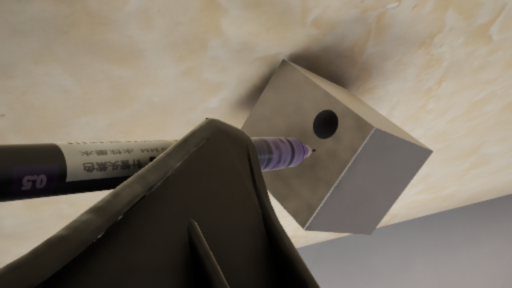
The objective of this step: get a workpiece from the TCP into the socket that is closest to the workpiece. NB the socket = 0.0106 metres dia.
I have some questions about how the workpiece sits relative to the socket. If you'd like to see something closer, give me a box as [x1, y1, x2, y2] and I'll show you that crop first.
[230, 60, 390, 220]
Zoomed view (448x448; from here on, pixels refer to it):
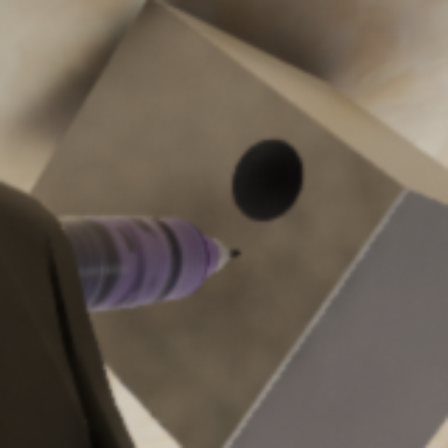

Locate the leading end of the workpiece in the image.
[239, 253]

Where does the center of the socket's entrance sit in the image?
[267, 180]

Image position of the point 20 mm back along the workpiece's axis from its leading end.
[151, 259]

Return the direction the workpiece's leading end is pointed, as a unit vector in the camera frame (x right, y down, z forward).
[0.59, -0.02, 0.81]

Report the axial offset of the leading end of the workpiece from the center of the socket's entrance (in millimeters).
2

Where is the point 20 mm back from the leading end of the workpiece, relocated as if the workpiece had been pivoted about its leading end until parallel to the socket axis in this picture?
[137, 224]

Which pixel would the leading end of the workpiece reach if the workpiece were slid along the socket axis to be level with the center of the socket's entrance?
[249, 256]

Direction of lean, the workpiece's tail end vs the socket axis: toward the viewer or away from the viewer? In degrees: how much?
9° toward

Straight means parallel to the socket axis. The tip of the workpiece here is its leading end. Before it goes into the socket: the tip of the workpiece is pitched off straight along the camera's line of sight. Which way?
Away from the lens

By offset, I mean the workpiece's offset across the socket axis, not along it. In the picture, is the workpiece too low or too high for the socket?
It's too low in the picture.

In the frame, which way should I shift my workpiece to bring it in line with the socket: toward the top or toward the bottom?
top

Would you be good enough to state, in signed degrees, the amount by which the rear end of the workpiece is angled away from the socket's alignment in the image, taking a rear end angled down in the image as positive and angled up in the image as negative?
+9°
